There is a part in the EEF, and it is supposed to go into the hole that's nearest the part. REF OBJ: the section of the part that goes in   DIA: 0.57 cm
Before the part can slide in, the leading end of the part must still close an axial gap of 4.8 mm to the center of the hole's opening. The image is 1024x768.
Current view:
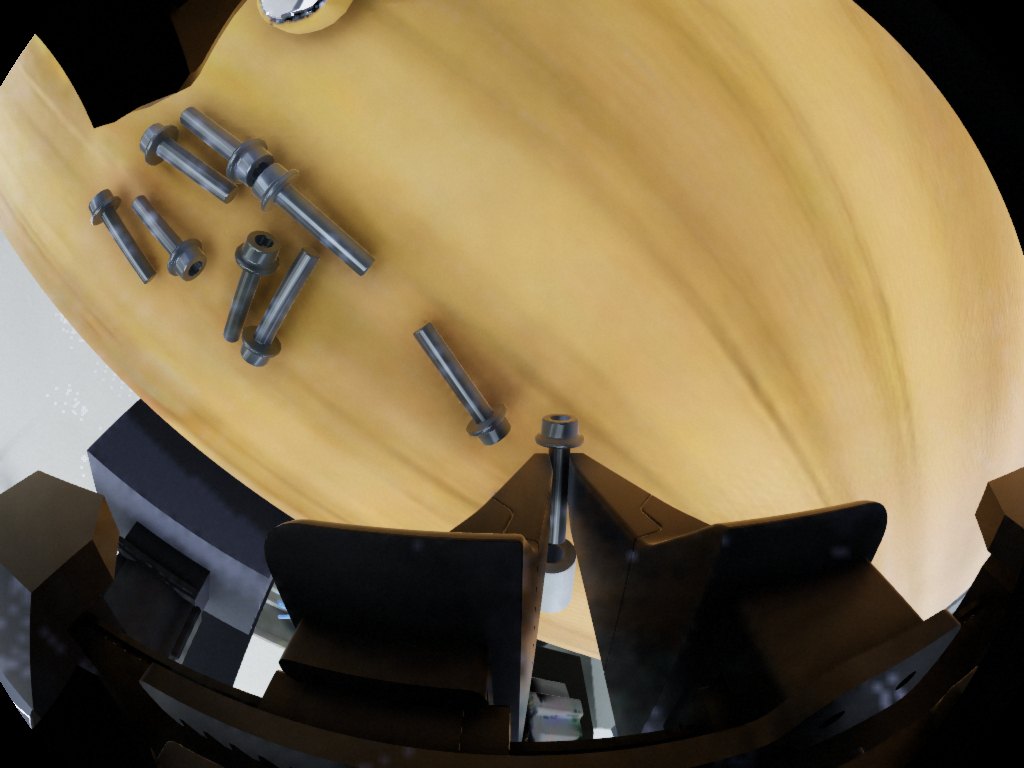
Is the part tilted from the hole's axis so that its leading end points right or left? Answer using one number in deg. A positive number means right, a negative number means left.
-1

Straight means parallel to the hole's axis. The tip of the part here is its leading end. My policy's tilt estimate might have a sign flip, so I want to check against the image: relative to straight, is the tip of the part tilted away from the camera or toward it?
The tip is tilted toward the camera.

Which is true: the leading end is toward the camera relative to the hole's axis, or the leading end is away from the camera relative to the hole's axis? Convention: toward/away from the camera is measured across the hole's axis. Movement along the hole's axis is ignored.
away

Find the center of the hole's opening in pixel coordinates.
(552, 553)

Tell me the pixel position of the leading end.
(555, 540)

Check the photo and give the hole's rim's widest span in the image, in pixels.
24 px

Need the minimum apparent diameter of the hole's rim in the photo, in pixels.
19 px

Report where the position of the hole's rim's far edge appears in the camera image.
(552, 544)

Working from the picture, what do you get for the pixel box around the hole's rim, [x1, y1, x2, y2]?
[540, 544, 564, 563]

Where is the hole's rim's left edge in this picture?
(540, 553)

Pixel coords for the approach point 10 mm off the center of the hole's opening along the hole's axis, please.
(552, 533)

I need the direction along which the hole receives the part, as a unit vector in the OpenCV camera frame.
[0.05, 0.86, 0.51]

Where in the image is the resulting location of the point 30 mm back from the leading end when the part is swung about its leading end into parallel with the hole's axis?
(558, 463)

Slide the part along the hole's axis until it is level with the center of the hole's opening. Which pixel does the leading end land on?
(554, 549)
